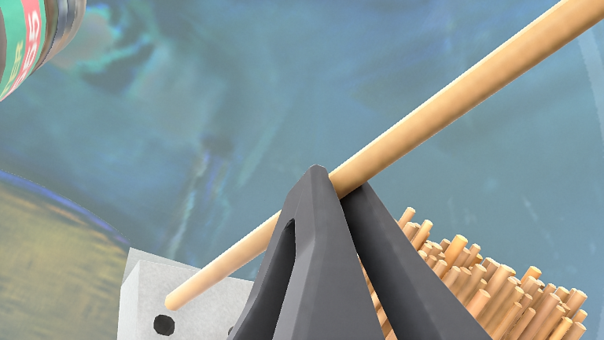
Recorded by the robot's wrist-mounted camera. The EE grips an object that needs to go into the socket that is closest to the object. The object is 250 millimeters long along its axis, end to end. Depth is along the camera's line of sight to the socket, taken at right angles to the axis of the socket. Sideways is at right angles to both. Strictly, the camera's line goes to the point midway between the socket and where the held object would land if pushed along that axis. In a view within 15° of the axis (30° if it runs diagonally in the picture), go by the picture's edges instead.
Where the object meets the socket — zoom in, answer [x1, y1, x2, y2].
[120, 220, 240, 340]
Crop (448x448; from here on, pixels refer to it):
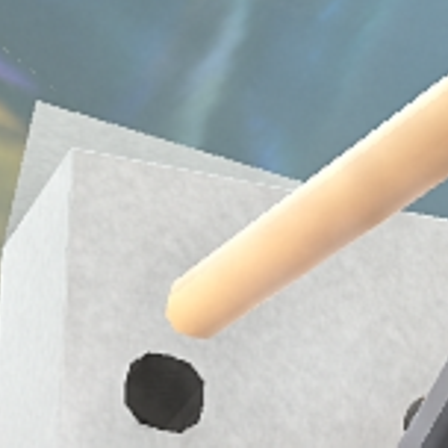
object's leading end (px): (196, 307)
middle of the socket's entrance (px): (164, 392)
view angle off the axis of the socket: 34 deg
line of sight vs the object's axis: 20 deg
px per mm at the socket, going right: 8.7
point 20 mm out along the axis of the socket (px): (233, 310)
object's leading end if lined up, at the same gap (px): (220, 325)
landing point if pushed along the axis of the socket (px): (141, 375)
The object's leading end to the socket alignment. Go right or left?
right
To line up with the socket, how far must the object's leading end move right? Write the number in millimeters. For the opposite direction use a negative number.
3
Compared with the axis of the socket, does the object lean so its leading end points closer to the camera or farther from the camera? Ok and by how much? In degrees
farther, 16 deg
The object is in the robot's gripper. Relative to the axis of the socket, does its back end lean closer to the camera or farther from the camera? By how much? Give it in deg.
closer, 16 deg
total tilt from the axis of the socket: 17 deg
